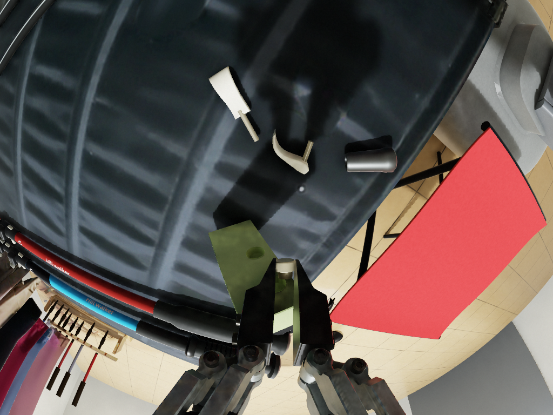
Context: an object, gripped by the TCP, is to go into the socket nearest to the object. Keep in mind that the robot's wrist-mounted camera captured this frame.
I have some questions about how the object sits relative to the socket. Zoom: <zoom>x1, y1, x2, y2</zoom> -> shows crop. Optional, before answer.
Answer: <zoom>240, 230, 340, 330</zoom>
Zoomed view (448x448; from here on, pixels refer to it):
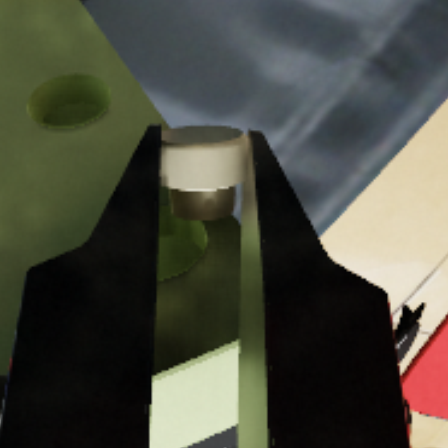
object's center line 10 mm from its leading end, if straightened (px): (195, 153)
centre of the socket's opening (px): (155, 241)

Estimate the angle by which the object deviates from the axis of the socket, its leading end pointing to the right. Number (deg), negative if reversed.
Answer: -6

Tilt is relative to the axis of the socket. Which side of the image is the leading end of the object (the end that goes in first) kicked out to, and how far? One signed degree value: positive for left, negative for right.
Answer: 6°

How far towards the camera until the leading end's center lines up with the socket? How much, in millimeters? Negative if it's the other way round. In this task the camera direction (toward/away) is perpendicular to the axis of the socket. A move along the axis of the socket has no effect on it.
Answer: -1.2

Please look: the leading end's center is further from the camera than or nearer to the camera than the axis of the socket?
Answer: nearer

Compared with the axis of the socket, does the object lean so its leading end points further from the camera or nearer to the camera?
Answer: nearer

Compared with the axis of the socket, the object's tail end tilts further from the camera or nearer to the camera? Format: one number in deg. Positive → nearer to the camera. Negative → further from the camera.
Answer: -28
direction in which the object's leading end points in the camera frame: [0.04, 1.00, 0.00]
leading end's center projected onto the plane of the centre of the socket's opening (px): (206, 241)
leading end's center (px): (202, 211)
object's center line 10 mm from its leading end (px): (200, 134)
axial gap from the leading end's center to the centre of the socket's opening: 5.6 mm
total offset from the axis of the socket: 6.7 mm
